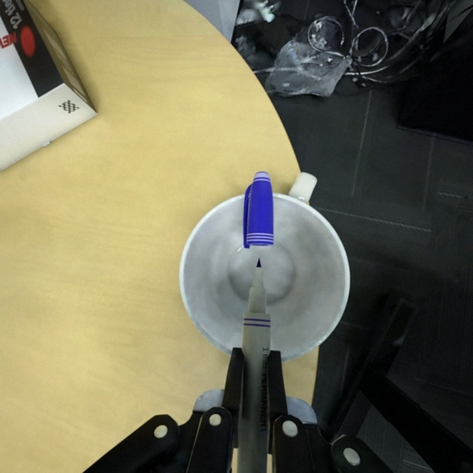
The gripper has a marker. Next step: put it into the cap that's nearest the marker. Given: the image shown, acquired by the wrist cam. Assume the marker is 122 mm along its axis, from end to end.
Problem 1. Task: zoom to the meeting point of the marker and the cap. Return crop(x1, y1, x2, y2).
crop(210, 210, 310, 310)
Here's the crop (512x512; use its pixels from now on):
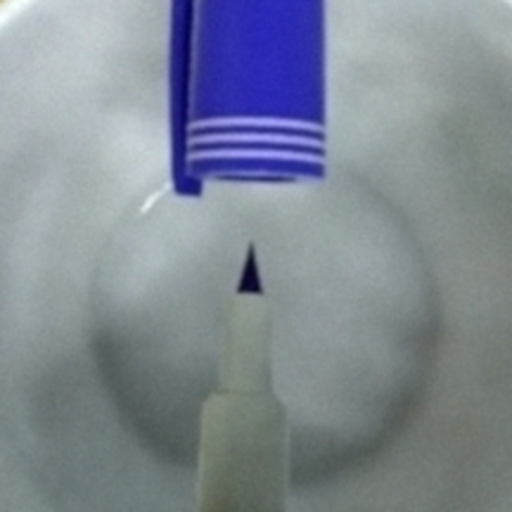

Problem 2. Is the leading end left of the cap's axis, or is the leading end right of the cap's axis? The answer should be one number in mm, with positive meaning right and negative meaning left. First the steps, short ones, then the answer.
Leading end at (251, 237), cap at (255, 178)
Gap along the axis ≈ 7.9 mm
Pushed straight in, it lands at (253, 174)
Its miss has a component of 2.3 px left
Scale that way ≈ 7.82 px/mm
Offset = 2.3 / 7.82 = 0.3 mm
Answer: -0.3

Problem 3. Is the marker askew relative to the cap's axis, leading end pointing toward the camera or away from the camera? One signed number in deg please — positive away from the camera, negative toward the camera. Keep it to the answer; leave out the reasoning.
16
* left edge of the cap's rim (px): (213, 177)
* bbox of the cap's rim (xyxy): [213, 174, 297, 182]
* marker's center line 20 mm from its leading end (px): (246, 398)
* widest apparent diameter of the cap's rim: 84 px
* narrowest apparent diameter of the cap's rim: 7 px
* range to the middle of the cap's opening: 15.2 cm
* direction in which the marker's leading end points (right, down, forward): [0.07, -0.92, 0.38]
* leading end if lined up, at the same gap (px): (253, 239)
